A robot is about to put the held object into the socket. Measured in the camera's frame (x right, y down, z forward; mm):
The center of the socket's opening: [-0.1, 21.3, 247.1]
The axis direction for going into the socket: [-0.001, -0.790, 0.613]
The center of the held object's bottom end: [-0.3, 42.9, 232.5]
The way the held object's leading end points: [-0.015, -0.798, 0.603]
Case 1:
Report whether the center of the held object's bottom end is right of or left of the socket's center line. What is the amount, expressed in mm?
0.3 mm left
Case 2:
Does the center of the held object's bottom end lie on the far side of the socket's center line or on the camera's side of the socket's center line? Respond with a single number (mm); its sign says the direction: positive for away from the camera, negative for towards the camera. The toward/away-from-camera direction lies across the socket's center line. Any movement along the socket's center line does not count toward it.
+1.7
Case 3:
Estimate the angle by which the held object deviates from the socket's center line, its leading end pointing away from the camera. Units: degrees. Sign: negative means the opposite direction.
-1
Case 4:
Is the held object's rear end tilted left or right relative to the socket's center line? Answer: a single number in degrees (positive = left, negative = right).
-1
